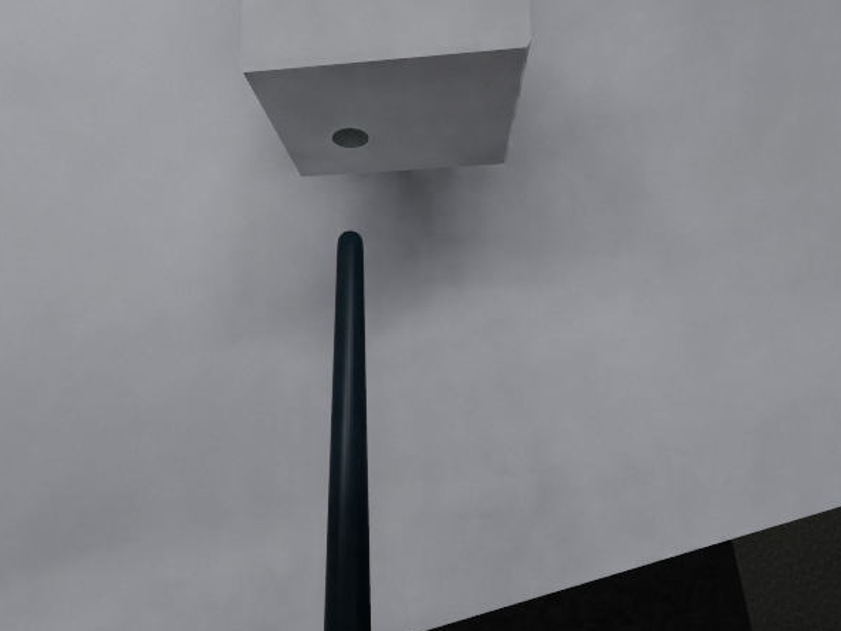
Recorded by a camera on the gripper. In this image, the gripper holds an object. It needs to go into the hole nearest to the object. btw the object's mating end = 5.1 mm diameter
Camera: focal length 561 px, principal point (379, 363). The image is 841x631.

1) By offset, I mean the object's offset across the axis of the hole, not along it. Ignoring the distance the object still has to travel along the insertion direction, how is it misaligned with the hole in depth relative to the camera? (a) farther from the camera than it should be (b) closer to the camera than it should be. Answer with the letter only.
a
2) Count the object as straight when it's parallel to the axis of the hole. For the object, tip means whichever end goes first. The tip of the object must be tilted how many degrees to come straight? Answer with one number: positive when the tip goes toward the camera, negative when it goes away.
+2°
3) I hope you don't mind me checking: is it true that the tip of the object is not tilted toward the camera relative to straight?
Yes
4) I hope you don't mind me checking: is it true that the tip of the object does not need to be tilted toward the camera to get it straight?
No
